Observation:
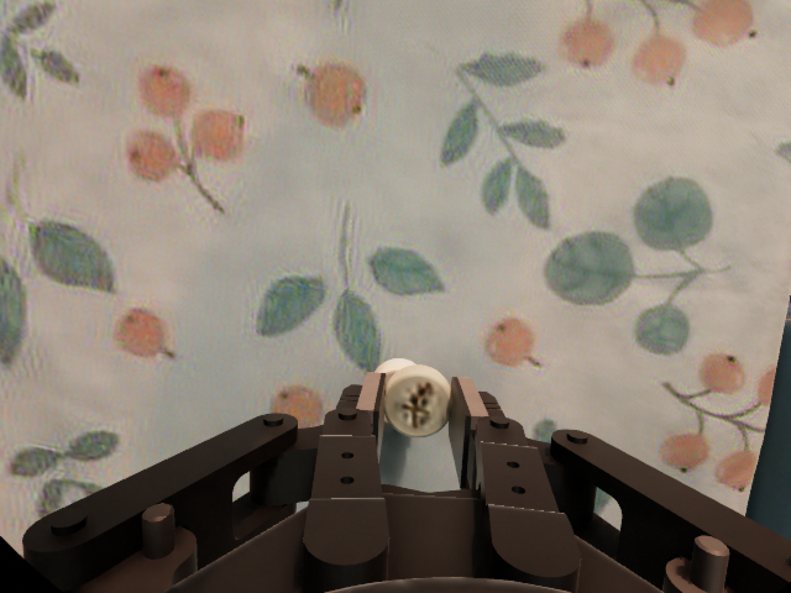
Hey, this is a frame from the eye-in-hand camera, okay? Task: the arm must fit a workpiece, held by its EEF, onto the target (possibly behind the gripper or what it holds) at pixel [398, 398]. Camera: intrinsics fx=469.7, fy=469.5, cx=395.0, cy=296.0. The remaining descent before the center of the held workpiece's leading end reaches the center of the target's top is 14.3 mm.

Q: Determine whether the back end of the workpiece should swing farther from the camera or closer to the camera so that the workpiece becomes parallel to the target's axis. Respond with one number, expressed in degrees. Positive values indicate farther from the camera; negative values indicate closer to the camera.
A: -3
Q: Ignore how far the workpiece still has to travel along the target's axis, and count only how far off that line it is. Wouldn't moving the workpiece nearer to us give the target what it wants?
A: No
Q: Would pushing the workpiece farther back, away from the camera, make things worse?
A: No
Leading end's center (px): [417, 395]
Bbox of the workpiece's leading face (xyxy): [384, 363, 450, 426]
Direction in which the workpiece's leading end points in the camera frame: [0.04, -0.17, 0.98]
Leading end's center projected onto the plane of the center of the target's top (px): [417, 383]
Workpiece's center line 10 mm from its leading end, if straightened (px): [417, 405]
